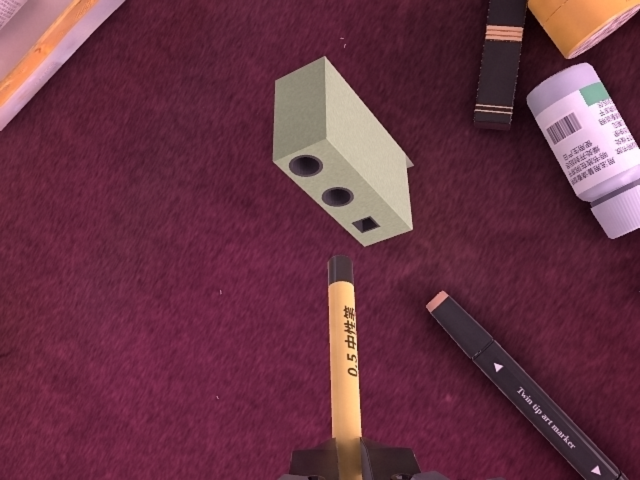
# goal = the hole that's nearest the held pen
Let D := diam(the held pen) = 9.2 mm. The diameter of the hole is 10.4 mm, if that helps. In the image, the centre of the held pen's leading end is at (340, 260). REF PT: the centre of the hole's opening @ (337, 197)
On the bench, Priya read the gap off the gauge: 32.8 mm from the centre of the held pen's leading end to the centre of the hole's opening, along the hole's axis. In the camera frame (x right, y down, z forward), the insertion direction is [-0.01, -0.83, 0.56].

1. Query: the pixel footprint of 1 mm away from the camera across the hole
1.5

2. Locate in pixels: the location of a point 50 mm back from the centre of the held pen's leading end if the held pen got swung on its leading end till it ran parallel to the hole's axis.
(344, 388)

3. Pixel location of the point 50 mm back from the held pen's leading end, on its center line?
(345, 386)

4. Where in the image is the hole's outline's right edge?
(350, 196)

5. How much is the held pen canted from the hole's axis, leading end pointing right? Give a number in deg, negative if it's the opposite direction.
0

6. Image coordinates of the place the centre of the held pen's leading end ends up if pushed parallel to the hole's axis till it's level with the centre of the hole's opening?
(337, 190)

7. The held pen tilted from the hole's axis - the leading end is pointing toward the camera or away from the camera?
Away

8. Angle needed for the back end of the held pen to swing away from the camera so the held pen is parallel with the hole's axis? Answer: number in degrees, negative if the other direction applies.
2

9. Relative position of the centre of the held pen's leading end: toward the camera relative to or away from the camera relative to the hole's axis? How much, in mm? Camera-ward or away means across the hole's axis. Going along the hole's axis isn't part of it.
Toward, 4.1 mm

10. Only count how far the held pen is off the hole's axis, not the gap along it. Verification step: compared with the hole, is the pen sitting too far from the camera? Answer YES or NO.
NO

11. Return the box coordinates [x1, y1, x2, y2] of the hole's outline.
[324, 189, 350, 204]

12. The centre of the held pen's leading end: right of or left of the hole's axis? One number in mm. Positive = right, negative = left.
0.1

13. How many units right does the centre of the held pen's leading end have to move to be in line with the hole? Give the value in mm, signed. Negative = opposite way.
-0.1

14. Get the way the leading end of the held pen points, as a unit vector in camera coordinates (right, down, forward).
[-0.02, -0.81, 0.58]
